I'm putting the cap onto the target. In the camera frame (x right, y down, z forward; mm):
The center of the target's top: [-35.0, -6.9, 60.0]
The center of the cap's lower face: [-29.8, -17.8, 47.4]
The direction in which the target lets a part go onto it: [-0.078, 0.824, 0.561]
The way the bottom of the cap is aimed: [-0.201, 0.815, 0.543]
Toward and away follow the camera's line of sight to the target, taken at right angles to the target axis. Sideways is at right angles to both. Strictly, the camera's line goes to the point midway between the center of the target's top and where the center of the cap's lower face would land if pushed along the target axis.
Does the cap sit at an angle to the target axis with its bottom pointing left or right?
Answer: left
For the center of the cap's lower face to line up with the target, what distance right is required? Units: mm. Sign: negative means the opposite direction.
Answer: -1
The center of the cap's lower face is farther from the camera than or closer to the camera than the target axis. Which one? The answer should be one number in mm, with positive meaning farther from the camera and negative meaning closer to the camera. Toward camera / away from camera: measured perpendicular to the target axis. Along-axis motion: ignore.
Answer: -6
